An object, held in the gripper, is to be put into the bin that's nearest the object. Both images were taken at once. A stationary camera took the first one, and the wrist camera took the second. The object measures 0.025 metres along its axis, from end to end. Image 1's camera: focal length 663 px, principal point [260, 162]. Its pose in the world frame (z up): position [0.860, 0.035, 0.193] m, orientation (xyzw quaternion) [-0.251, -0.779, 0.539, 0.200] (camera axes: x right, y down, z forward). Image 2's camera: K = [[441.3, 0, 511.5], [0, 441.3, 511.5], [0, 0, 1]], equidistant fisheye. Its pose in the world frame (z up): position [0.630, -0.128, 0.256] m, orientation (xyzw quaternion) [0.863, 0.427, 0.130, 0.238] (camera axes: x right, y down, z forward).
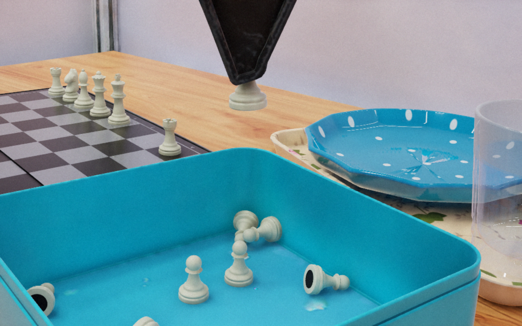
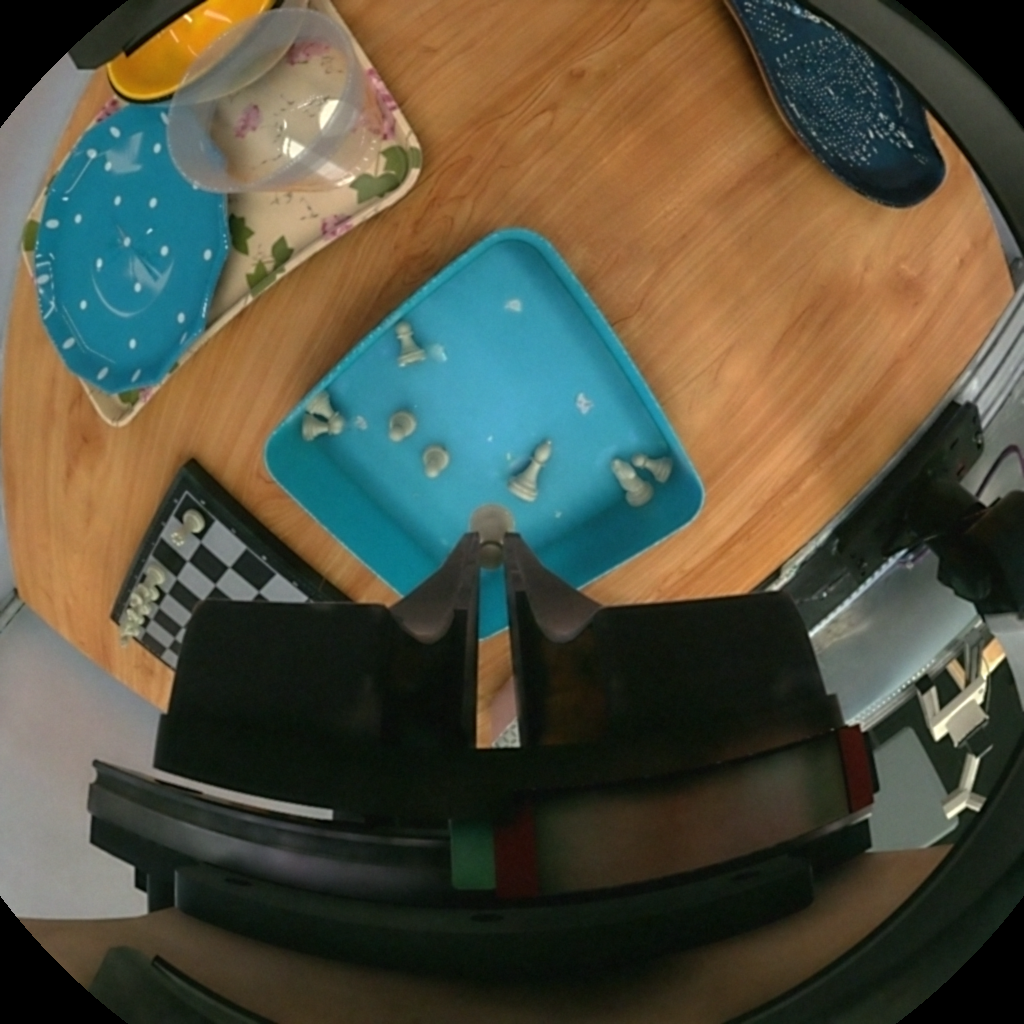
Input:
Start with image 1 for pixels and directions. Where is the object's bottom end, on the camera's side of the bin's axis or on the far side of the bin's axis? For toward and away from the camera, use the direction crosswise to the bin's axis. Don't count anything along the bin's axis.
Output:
camera's side
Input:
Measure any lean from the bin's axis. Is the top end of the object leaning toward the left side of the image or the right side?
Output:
Left side
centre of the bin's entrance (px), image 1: [213, 228]
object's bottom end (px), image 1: [248, 106]
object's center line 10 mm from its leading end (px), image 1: [247, 83]
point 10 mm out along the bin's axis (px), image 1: [214, 208]
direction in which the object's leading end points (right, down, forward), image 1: [0.02, 0.94, 0.33]
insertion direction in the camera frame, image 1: [-0.04, 0.94, 0.34]
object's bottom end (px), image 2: [492, 521]
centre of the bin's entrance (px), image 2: [486, 480]
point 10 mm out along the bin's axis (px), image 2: [485, 489]
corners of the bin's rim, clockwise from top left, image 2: [254, 457], [523, 215], [712, 507], [466, 648]
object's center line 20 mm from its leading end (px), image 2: [490, 557]
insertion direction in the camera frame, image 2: [-0.02, -0.52, 0.85]
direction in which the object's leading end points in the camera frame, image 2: [-0.01, -0.57, 0.82]
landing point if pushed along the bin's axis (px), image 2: [494, 454]
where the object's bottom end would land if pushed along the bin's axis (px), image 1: [243, 233]
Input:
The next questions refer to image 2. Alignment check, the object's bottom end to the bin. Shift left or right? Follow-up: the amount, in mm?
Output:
left, 3.3 mm
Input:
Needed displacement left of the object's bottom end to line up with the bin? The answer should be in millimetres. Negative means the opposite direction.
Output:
3.3
